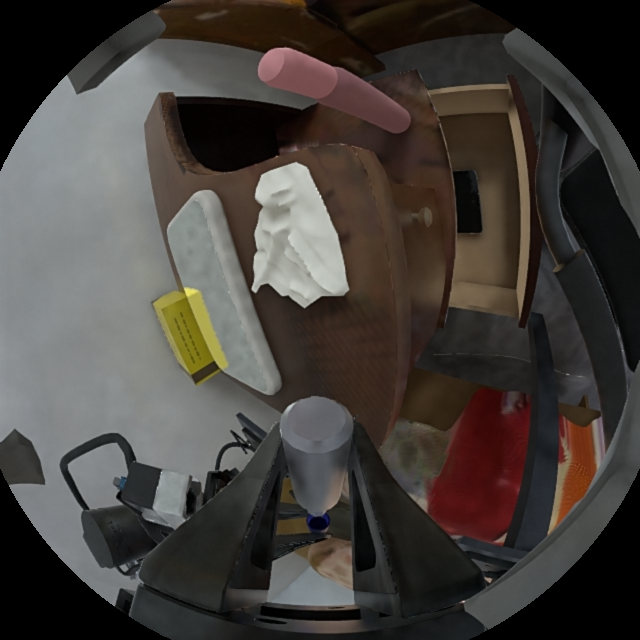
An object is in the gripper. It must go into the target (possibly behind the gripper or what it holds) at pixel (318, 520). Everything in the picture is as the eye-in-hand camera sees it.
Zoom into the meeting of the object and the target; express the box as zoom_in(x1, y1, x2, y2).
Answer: zoom_in(260, 440, 360, 540)
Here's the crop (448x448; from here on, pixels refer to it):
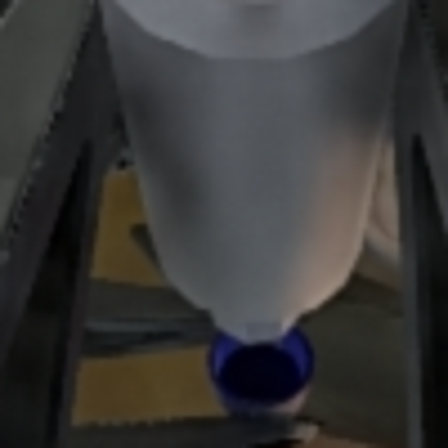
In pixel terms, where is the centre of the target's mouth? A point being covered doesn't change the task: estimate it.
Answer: [260, 361]
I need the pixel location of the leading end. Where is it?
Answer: [255, 303]
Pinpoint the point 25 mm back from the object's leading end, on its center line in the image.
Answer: [254, 249]
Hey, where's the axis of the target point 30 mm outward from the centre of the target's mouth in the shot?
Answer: [262, 324]
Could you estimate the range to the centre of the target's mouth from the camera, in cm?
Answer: 20.2 cm
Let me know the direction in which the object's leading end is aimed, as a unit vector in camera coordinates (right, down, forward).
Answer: [0.00, 0.88, 0.47]
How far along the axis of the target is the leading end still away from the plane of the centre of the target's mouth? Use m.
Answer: Can't tell exactly when looking along the axis: about 0.017 to 0.039 m. A look from the side would help.
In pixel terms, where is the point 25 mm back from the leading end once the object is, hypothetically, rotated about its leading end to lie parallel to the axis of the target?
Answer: [255, 259]
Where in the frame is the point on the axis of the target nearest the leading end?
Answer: [261, 329]
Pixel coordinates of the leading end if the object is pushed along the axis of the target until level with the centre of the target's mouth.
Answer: [254, 338]
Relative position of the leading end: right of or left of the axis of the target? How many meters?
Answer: 0.001 m left
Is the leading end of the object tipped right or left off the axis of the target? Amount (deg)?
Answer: 0°
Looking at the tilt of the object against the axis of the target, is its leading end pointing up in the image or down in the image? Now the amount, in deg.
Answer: 3° down
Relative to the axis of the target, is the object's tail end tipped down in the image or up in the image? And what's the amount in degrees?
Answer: 3° up
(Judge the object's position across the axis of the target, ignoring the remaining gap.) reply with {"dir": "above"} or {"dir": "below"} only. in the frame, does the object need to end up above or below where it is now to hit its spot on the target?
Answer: {"dir": "below"}
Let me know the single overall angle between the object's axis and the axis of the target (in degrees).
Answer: 3
